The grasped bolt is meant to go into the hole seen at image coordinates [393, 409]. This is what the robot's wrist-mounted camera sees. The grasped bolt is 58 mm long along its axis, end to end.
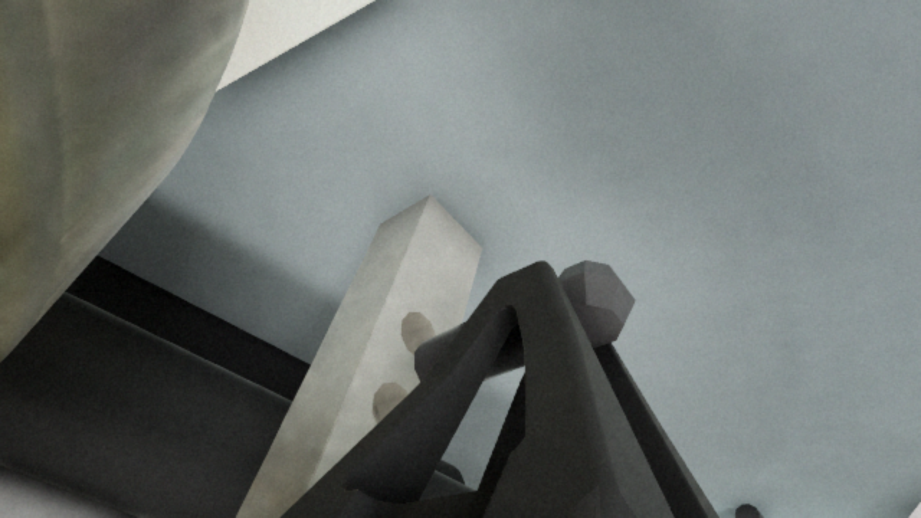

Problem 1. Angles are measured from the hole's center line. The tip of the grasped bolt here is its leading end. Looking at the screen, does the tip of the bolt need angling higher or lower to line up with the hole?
Higher

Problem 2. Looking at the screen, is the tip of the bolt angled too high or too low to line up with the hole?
Too low

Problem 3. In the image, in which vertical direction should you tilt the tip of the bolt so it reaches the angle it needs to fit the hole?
Up

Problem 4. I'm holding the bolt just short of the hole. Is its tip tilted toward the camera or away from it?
Toward the camera.

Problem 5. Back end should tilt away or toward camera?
toward

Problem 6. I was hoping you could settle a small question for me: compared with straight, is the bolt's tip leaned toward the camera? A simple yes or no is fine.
Yes

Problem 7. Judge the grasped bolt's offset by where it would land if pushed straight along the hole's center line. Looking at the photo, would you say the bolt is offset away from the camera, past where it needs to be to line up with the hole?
No

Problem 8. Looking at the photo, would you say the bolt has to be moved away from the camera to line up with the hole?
Yes

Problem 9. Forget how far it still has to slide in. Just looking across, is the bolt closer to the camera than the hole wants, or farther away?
closer

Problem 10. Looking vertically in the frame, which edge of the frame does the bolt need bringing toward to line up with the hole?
The bottom edge

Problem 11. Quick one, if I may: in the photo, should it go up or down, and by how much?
Down, 7.9 mm

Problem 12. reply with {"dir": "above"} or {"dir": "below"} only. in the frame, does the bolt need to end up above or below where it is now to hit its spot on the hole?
{"dir": "below"}
